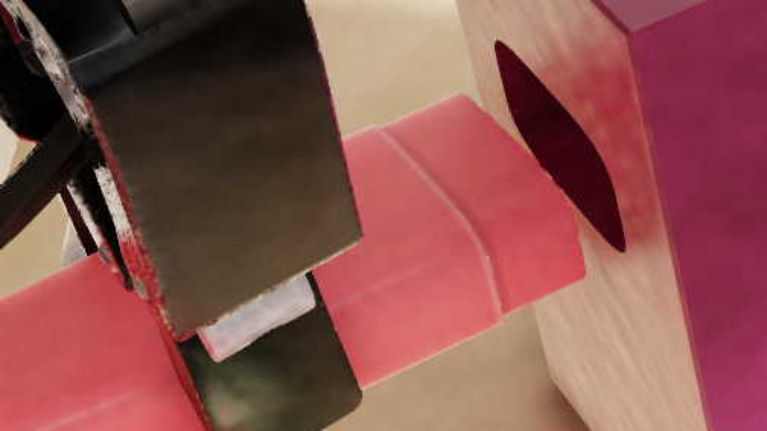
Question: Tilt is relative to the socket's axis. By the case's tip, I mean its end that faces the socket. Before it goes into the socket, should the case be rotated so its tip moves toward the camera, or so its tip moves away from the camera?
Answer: It should be rotated so its tip moves toward the camera.
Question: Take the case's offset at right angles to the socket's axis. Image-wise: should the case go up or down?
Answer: Up
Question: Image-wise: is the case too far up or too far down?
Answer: Too far down
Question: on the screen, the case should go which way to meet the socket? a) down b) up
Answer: b
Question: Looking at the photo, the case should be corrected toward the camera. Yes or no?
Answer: Yes
